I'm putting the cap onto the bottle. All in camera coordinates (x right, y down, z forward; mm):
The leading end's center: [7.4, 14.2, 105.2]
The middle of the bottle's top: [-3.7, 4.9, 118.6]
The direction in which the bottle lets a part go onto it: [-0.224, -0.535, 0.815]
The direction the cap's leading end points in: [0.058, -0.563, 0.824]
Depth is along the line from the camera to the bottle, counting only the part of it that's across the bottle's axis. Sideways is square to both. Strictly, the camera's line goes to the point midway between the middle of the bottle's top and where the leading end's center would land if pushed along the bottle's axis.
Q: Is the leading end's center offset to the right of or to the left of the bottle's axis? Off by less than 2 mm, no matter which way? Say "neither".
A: right
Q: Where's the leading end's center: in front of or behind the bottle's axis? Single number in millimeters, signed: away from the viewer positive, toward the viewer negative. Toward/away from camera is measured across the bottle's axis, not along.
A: +2.5
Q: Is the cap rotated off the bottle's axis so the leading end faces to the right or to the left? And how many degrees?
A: right, 16 degrees
